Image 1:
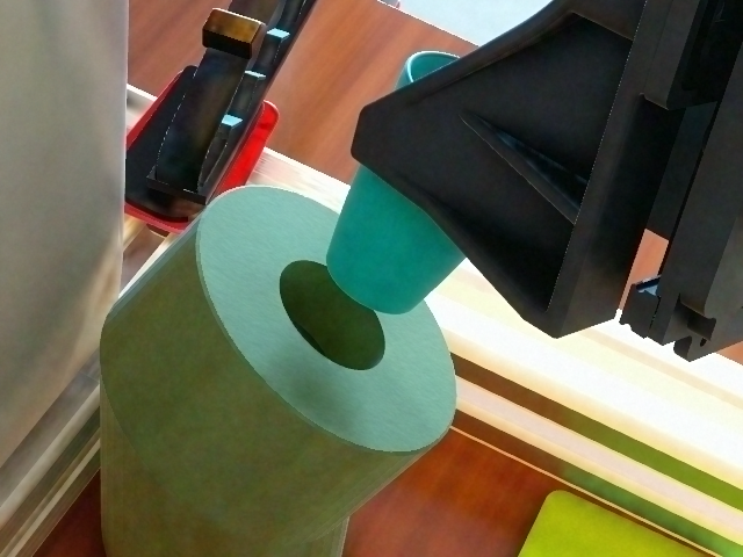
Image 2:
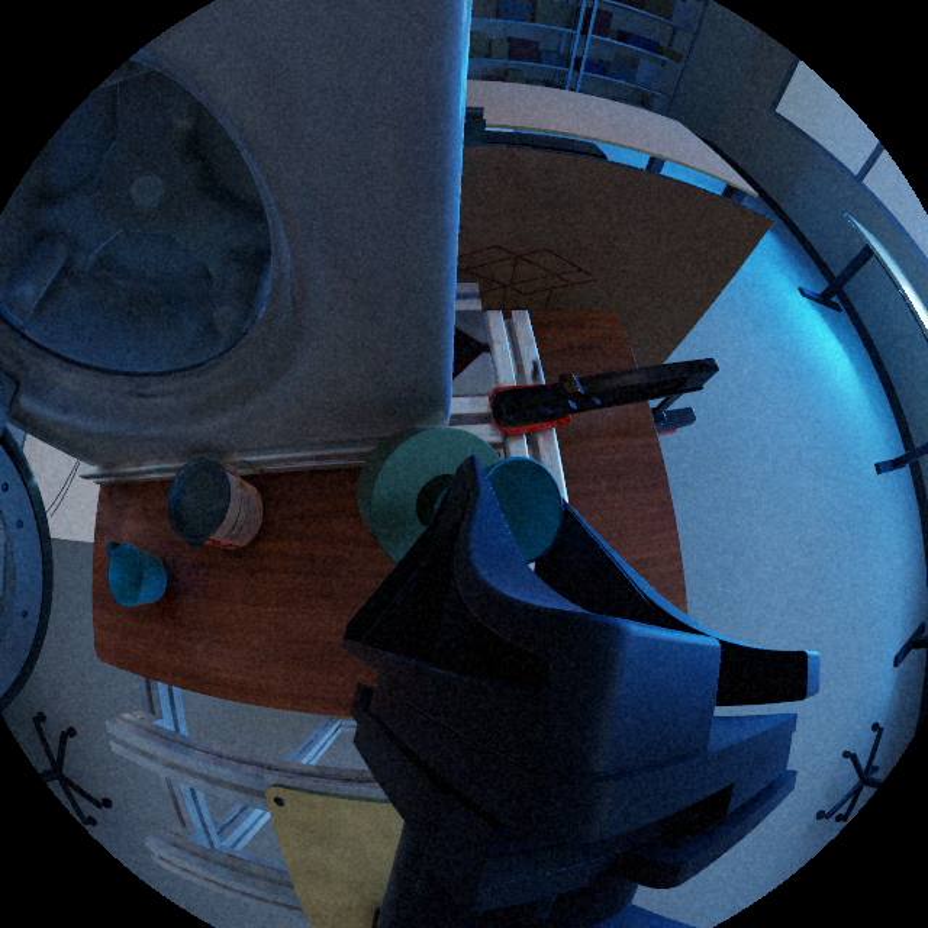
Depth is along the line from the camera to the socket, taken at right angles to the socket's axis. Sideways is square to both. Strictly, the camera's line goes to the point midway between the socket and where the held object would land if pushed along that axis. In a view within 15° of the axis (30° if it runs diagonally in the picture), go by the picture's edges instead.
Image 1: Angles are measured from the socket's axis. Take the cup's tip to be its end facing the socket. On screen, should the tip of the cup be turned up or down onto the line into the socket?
up
